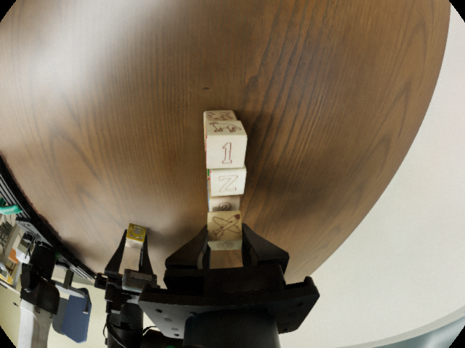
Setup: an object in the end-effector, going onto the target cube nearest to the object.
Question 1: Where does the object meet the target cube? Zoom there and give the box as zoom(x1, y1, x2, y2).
zoom(180, 160, 280, 260)
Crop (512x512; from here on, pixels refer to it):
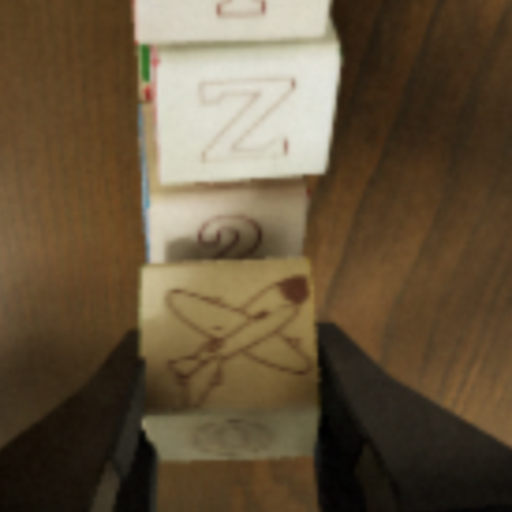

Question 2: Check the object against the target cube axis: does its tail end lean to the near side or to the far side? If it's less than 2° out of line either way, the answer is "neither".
far side
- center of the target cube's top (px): [227, 252]
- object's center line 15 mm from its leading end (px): [230, 363]
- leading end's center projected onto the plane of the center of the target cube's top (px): [225, 272]
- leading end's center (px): [228, 292]

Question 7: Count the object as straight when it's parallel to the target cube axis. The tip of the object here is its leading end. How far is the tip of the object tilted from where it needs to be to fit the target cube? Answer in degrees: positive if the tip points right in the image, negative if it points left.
+6°

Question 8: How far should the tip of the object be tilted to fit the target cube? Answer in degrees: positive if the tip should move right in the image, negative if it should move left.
-6°

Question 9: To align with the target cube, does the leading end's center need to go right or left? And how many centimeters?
right, 0.1 cm
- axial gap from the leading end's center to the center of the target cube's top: 0.5 cm

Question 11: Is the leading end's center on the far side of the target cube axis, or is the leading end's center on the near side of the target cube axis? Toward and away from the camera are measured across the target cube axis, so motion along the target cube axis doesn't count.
far side
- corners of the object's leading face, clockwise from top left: [141, 258], [309, 252], [305, 321], [158, 326]
